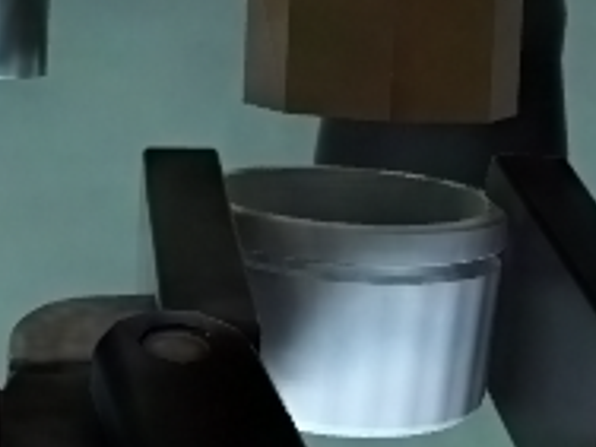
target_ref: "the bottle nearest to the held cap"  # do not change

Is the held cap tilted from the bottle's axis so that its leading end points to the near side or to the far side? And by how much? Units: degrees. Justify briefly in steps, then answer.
Leading end at (348, 194)
10 mm back along its center line: (341, 297)
If it were straight, that would be at (343, 298)
The difference has a component of 1.2 px to the far side
At about 2.05 px/mm, that's 1.2 / 2.05 = 0.6 mm
Its rear end leans asin(0.6 / 10) = 3° that way, so its leading end points to the near side
=> Near side, 3°
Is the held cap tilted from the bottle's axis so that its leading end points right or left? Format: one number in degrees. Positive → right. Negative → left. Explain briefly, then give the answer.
Leading end at (348, 194)
10 mm back along its center line: (341, 297)
If it were straight, that would be at (343, 298)
The difference has a component of 1.5 px left
At about 10.64 px/mm, that's 1.5 / 10.64 = 0.1 mm
Its rear end leans asin(0.1 / 10) = 1° that way, so its leading end points right
=> 1
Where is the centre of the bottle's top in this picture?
(378, 108)
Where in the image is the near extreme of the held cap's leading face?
(345, 228)
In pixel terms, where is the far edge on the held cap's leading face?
(350, 166)
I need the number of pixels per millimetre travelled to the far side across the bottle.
1.0
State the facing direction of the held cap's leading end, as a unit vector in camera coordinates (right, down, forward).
[0.04, -0.99, -0.13]
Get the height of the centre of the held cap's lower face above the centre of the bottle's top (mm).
8.7 mm
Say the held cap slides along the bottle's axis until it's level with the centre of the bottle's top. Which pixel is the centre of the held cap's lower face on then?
(352, 103)
